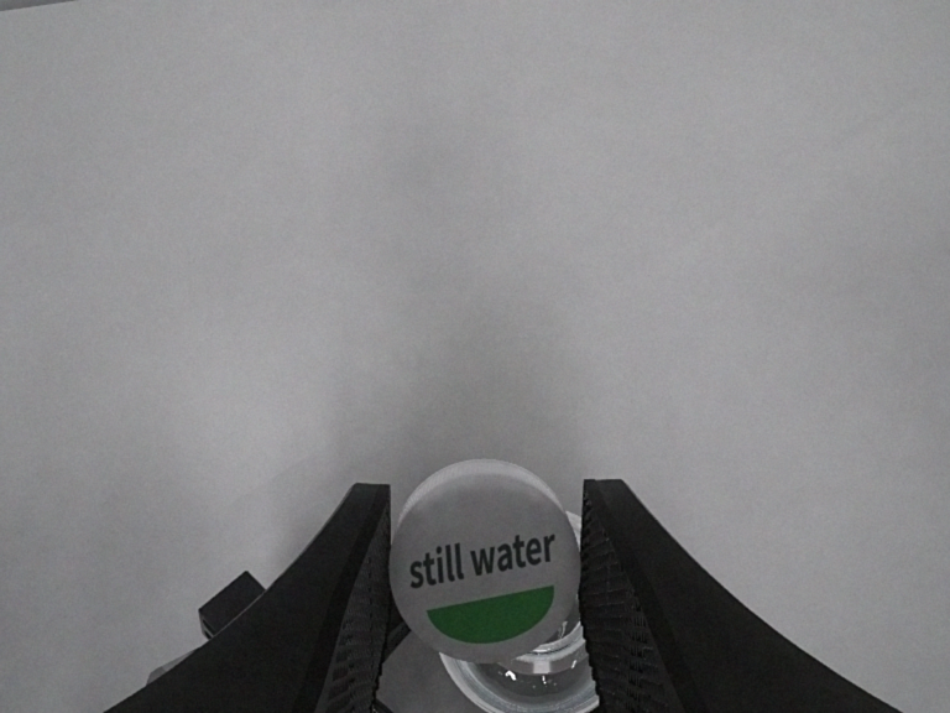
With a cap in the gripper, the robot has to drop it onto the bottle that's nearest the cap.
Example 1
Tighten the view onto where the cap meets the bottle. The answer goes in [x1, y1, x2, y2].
[260, 330, 640, 710]
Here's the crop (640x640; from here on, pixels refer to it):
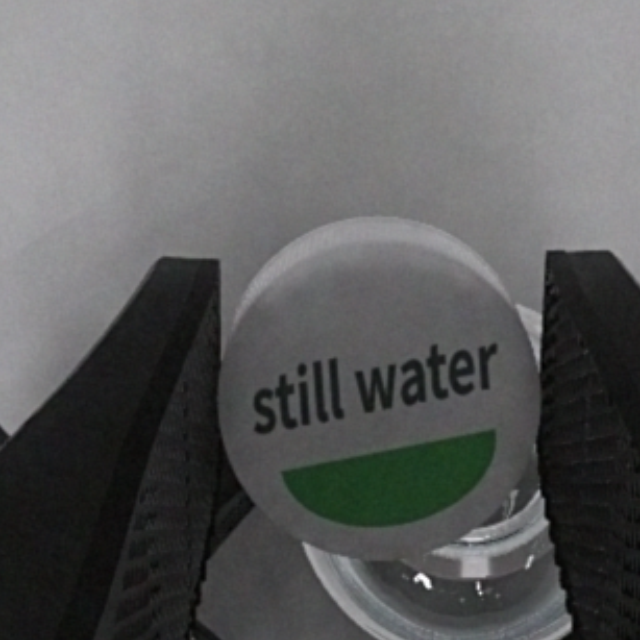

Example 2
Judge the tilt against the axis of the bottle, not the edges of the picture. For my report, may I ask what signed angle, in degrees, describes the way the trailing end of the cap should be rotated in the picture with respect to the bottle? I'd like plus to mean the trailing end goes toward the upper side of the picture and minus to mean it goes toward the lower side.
+26°

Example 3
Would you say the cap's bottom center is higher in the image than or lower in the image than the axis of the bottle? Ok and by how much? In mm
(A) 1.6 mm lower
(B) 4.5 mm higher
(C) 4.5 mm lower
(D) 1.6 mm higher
B

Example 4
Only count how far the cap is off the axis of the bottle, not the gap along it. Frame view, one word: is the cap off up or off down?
up

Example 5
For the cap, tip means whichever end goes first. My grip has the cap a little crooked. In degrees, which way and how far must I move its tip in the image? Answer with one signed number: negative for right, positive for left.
-5°

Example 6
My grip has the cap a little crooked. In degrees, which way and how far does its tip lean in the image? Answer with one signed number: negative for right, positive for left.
5°
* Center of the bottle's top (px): x=464, y=425
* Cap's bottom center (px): x=376, y=365
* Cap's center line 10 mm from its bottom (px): x=379, y=398
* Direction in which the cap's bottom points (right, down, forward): [-0.02, -0.04, 1.00]
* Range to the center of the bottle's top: 14.5 cm

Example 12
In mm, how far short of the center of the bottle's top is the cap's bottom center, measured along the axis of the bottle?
Can't tell exactly from nearly end-on: roughly 6 to 22 mm. A look from the side would settle it.
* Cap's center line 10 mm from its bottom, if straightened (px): x=370, y=350
